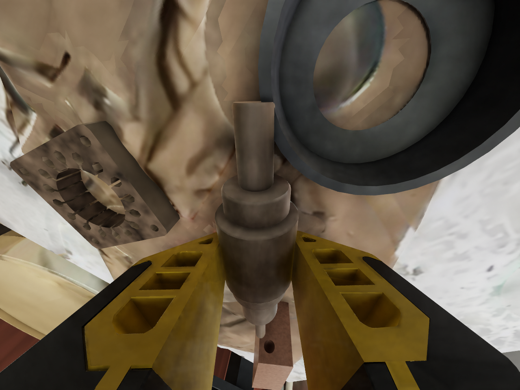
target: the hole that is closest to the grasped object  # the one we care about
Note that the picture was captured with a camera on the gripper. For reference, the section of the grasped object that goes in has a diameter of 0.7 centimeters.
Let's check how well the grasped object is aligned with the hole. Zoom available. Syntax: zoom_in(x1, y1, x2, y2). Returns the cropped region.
zoom_in(200, 290, 300, 390)
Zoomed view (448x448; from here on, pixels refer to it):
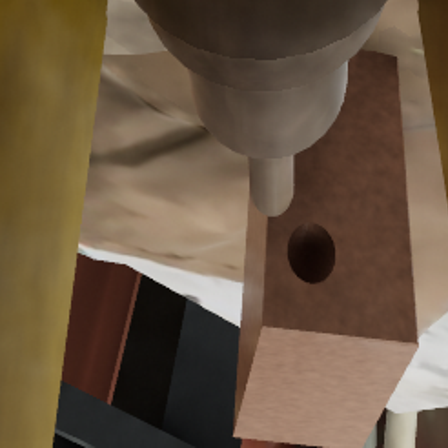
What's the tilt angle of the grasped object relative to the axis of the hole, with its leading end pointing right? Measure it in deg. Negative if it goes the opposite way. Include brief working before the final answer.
Leading end at [272, 192]
30 mm back along its center line: [268, 83]
If it were straight, that would be at [294, 94]
The difference has a component of 27.9 px left
At about 7.36 px/mm, that's 27.9 / 7.36 = 3.8 mm
Its back end leans asin(3.8 / 30) = 7° that way, so its leading end points right
Final answer: 7
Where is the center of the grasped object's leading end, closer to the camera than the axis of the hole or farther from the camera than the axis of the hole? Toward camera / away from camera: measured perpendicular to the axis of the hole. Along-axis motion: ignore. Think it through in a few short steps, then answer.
Leading end at [272, 192], hole at [311, 252]
Gap along the axis ≈ 7.1 mm
Pushed straight in, it lands at [267, 211]
Its miss has a component of 18.8 px farther from the camera
Scale that way ≈ 7.32 px/mm
Offset = 18.8 / 7.32 = 2.6 mm
Final answer: Farther
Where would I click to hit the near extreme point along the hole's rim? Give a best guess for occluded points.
[304, 281]
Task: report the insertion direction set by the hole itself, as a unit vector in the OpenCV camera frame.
[-0.10, 0.84, 0.53]
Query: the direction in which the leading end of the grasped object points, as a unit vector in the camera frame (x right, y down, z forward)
[0.02, 0.87, 0.49]
